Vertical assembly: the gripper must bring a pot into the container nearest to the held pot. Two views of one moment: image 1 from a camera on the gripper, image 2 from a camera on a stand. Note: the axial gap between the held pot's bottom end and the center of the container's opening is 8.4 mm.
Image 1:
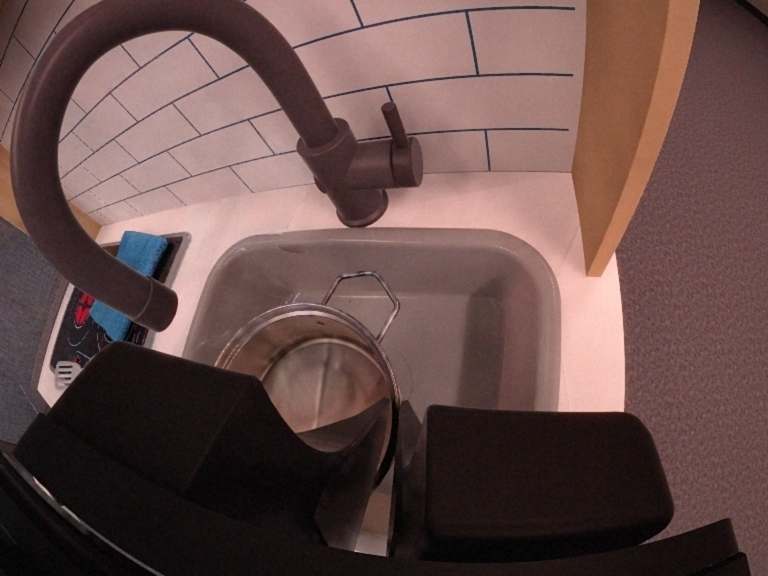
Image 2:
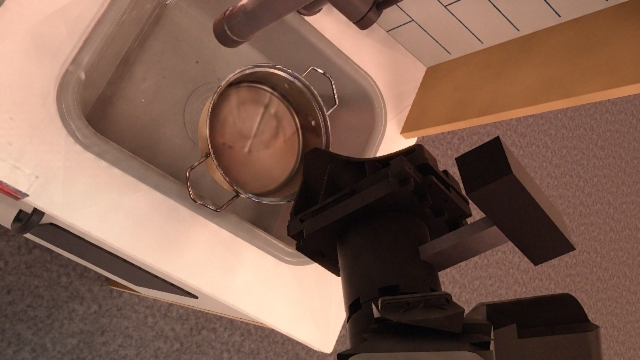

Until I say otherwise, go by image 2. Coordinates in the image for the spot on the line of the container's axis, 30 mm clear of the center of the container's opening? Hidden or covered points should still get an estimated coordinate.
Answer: (270, 97)

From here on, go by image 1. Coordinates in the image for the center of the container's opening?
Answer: (320, 368)

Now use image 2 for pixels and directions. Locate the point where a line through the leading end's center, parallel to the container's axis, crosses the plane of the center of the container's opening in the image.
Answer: (247, 141)

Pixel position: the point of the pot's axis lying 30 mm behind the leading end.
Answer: (271, 133)

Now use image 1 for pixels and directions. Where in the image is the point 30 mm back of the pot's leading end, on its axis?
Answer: (286, 412)

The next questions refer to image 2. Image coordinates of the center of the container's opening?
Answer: (251, 104)

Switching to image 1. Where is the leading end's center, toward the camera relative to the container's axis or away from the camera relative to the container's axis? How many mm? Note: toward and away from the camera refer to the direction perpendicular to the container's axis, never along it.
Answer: Toward, 12.9 mm

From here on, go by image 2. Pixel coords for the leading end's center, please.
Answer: (252, 139)

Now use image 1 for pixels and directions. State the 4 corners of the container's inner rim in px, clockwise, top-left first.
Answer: (226, 244), (539, 239), (511, 563), (165, 450)

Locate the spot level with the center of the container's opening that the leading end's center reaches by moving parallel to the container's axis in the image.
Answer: (327, 420)

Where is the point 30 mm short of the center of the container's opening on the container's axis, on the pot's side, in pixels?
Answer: (291, 355)

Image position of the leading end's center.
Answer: (319, 419)
